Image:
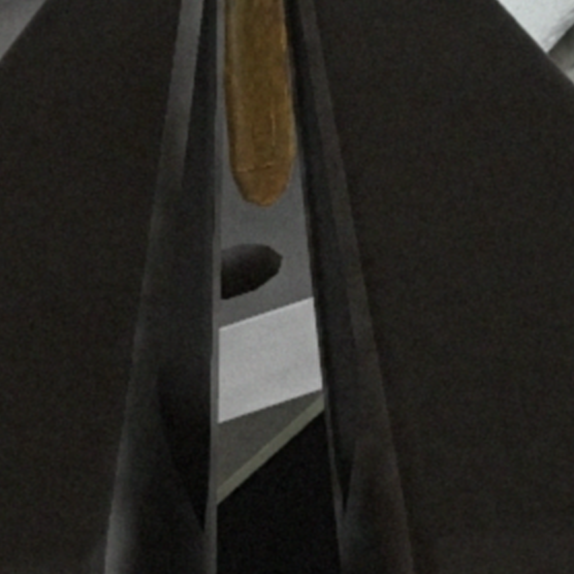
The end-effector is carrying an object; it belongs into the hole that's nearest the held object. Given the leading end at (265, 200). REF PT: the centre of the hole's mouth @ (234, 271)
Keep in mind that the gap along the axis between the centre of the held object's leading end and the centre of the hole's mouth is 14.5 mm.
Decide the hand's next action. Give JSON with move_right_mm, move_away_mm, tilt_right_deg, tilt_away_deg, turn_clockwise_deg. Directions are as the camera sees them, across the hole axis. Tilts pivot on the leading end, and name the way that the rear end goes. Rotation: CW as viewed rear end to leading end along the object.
{"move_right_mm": -6.5, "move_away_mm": -0.6, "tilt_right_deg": -5, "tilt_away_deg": 1, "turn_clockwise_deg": 0}
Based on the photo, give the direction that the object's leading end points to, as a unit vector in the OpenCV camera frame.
[0.08, 0.53, 0.84]
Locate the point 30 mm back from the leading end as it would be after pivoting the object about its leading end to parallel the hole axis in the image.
(228, 63)
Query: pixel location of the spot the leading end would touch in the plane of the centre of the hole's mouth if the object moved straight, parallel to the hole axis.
(280, 252)
